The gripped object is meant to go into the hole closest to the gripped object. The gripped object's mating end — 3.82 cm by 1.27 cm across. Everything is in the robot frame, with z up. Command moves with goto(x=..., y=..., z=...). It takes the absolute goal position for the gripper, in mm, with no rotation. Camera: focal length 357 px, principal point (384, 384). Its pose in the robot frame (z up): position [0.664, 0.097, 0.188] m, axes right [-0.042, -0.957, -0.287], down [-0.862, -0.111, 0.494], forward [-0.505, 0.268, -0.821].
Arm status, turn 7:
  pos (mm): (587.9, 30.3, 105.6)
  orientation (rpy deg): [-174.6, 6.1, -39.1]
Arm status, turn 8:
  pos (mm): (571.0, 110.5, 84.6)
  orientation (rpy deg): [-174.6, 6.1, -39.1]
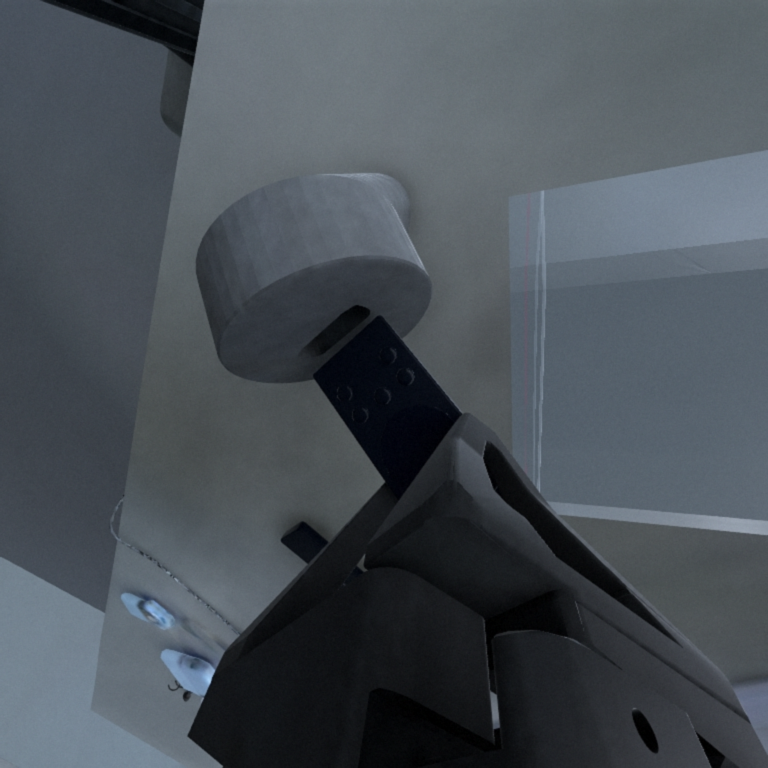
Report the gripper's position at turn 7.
(587.9, 30.3, 105.6)
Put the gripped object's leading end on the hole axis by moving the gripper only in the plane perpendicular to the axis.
goto(x=570.0, y=113.9, z=86.6)
